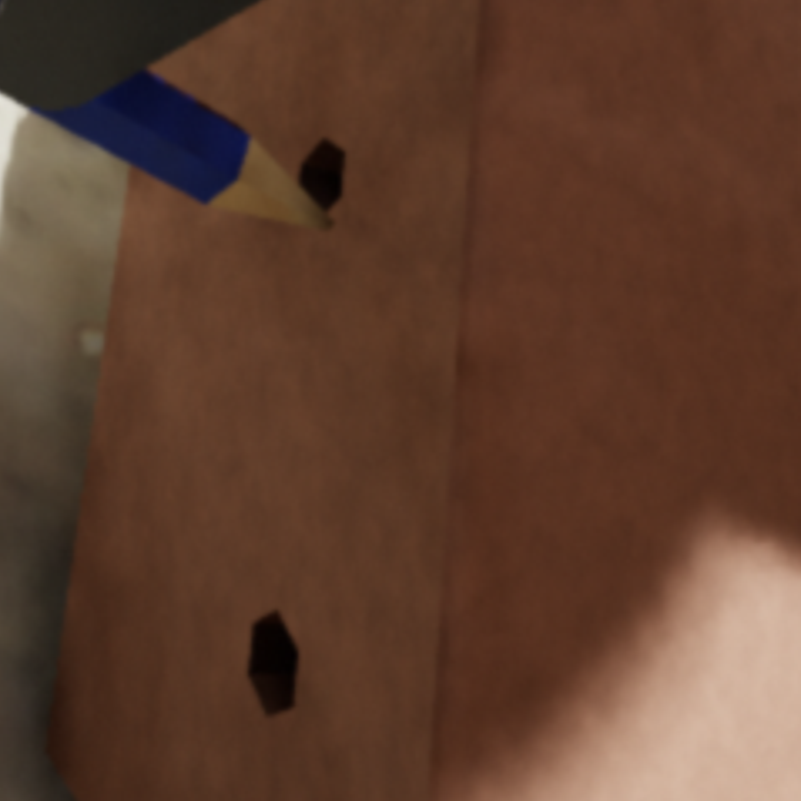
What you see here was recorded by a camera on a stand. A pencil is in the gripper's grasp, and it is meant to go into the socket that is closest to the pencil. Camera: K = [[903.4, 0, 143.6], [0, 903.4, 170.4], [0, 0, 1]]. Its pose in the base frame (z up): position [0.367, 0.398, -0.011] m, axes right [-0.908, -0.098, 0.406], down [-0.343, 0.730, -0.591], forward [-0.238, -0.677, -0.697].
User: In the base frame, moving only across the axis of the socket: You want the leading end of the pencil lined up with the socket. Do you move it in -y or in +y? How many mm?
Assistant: -y, 8 mm

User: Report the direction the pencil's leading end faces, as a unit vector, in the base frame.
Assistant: [-0.97, -0.06, -0.24]

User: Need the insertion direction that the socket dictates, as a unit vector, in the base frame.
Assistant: [-0.98, -0.18, 0.00]

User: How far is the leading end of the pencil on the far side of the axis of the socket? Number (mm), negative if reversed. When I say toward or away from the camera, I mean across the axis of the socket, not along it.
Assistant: -7

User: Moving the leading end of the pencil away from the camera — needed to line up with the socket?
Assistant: yes

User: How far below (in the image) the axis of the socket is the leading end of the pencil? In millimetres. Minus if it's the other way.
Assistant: 4

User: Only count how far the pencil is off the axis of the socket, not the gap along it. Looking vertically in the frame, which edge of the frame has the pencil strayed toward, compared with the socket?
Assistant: The bottom edge

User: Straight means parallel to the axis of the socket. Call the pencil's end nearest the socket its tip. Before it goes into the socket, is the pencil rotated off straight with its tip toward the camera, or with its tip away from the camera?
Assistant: It's rotated with its tip away from the camera.

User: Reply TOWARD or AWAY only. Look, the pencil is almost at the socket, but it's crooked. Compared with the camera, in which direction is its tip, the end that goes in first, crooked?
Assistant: AWAY

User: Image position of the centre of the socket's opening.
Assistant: [320, 179]

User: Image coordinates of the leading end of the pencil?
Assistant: [329, 225]

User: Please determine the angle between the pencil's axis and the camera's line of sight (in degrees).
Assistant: 52 degrees

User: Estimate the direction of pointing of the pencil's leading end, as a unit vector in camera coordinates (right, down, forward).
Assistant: [0.79, 0.43, 0.44]

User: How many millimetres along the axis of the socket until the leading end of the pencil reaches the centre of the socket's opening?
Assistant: 2 mm

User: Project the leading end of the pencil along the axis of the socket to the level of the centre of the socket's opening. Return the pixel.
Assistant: [351, 229]
